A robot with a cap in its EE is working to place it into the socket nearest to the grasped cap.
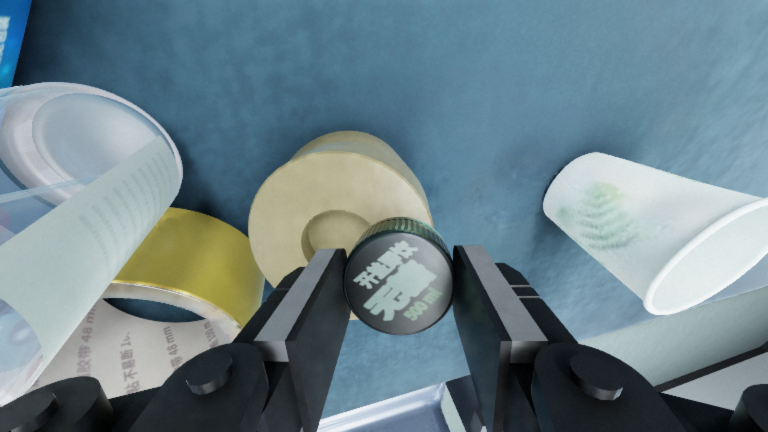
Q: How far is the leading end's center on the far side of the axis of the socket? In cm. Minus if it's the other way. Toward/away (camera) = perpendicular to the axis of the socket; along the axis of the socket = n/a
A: -1.25
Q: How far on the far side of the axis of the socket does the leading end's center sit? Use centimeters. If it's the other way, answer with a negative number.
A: -1.25
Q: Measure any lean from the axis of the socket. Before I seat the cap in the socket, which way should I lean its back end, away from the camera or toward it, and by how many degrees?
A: Away from the camera, by 10 degrees.
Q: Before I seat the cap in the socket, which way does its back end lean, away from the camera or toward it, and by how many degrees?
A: Toward the camera, by 10 degrees.
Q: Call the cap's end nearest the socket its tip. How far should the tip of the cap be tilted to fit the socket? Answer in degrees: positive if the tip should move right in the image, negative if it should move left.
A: -3°
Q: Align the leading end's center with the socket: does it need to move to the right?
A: No
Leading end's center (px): (400, 263)
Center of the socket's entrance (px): (340, 246)
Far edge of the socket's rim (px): (334, 279)
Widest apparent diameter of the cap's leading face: 98 px
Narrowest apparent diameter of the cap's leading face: 91 px
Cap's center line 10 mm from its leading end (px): (400, 277)
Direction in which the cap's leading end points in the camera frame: [0.07, -0.21, 0.98]
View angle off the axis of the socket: 31°
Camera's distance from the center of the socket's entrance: 11.4 cm
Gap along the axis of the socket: 2.28 cm
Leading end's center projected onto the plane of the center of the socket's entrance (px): (400, 232)
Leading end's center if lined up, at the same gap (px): (326, 280)
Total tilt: 10°
